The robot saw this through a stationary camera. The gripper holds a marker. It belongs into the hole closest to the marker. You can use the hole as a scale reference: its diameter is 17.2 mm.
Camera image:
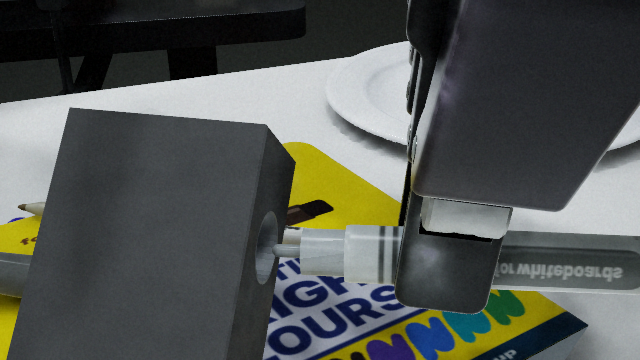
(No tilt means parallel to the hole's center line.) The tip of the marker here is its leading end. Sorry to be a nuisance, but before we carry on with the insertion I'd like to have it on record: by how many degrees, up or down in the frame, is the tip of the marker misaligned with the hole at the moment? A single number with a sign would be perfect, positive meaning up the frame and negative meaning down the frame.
-5°
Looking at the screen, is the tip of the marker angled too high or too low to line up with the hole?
Too low
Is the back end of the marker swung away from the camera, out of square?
Yes
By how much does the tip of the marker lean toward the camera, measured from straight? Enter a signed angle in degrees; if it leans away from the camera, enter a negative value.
6°
